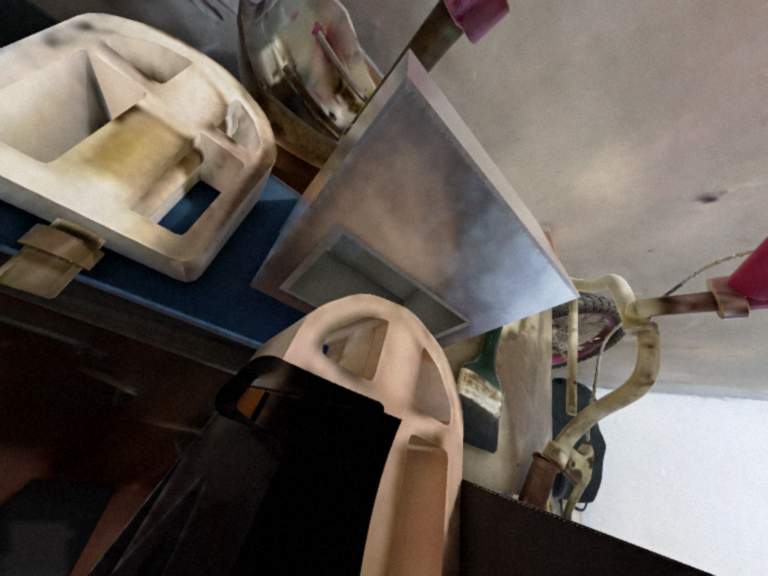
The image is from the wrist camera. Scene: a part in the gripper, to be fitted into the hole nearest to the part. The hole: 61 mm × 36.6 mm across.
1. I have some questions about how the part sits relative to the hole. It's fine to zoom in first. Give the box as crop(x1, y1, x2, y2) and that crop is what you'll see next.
crop(180, 120, 560, 500)
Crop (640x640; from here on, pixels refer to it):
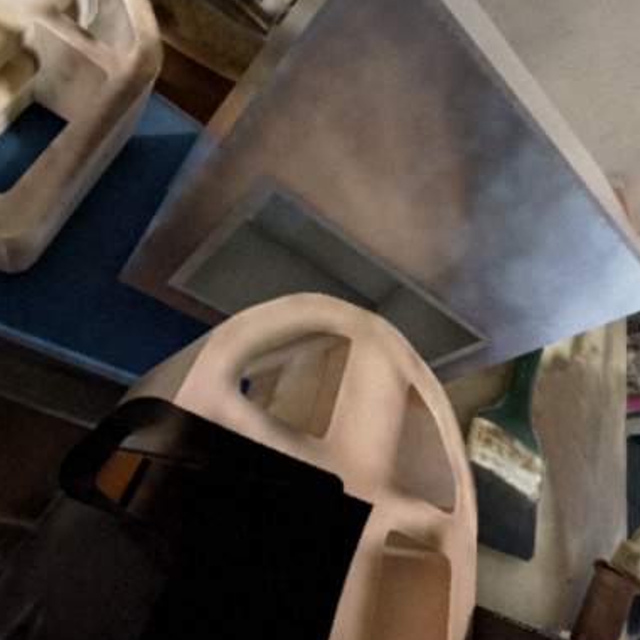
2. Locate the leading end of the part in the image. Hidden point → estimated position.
(333, 346)
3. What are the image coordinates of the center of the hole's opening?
(337, 313)
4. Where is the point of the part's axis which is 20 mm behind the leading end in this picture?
(305, 436)
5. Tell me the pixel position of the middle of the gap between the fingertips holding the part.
(263, 547)
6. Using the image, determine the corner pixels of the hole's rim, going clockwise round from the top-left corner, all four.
(273, 190), (482, 340), (373, 385), (181, 286)
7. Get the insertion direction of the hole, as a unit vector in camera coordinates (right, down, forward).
[0.08, -0.75, 0.65]
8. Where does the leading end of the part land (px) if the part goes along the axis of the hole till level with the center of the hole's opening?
(337, 312)
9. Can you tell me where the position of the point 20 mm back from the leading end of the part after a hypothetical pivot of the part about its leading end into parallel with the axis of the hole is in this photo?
(323, 439)
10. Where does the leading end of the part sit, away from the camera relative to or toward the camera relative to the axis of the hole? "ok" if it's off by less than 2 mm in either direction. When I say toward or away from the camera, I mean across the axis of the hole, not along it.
ok
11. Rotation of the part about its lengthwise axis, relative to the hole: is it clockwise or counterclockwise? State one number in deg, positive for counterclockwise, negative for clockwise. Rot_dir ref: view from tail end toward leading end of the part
0
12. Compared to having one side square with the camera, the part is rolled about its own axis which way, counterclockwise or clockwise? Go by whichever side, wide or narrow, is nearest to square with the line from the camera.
clockwise
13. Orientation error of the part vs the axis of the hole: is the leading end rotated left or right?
right
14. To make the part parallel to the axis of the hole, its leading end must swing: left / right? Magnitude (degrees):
left, 9°
